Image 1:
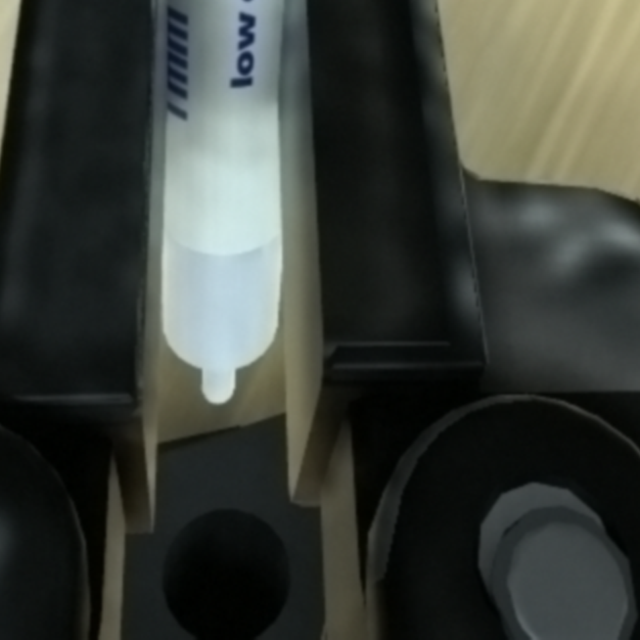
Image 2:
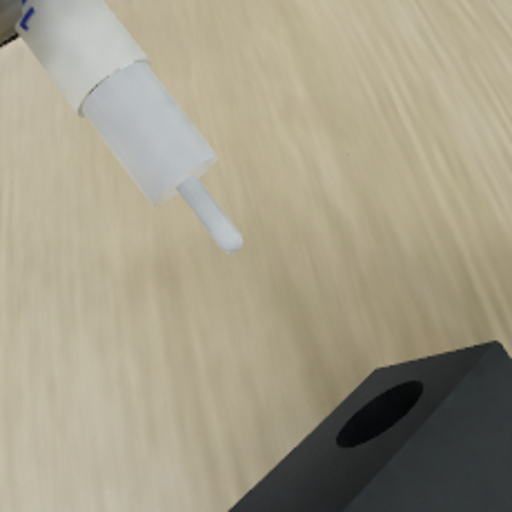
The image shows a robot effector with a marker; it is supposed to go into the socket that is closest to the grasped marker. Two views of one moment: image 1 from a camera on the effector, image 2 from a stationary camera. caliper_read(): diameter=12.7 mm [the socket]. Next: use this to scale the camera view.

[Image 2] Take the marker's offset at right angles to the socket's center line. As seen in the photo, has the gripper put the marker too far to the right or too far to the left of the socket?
It has put it too far to the left.

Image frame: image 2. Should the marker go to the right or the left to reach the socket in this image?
The right

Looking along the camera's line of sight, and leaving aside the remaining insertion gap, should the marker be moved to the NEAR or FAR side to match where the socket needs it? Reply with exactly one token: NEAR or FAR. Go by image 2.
NEAR

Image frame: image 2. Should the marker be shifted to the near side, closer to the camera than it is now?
Yes
